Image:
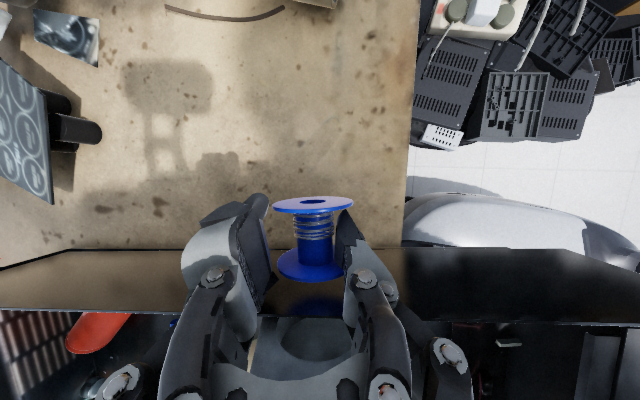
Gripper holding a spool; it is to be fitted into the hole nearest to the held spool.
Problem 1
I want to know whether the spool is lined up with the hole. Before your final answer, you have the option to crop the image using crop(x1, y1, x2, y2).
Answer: crop(130, 130, 390, 390)
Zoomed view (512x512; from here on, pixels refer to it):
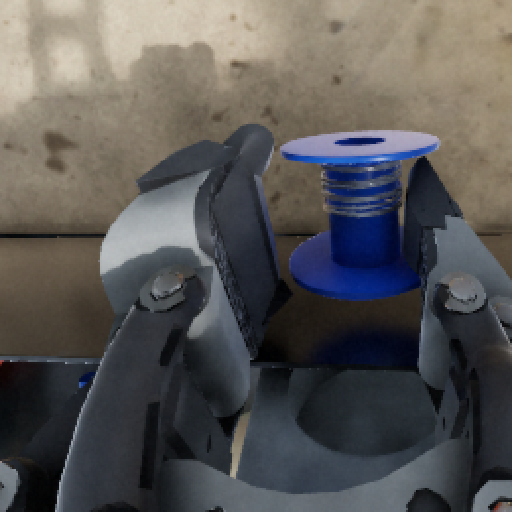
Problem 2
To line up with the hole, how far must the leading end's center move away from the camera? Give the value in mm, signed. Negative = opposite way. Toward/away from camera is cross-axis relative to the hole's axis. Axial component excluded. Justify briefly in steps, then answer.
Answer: Leading end at (366, 257), hole at (371, 376)
Gap along the axis ≈ 34.1 mm
Pushed straight in, it lands at (371, 355)
Its miss has a component of 20.9 px farther from the camera
Scale that way ≈ 2.29 px/mm
Offset = 20.9 / 2.29 = 9.1 mm
Answer: -9.1
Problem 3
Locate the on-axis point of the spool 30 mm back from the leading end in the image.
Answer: (361, 166)
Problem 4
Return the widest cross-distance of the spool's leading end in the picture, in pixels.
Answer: 152 px
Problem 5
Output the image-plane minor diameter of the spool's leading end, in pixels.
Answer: 72 px
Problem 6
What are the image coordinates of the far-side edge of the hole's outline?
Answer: (369, 324)
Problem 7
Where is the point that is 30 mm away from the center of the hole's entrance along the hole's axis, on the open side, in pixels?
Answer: (367, 284)
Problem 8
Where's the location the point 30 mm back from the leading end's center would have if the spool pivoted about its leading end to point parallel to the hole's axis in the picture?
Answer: (361, 166)
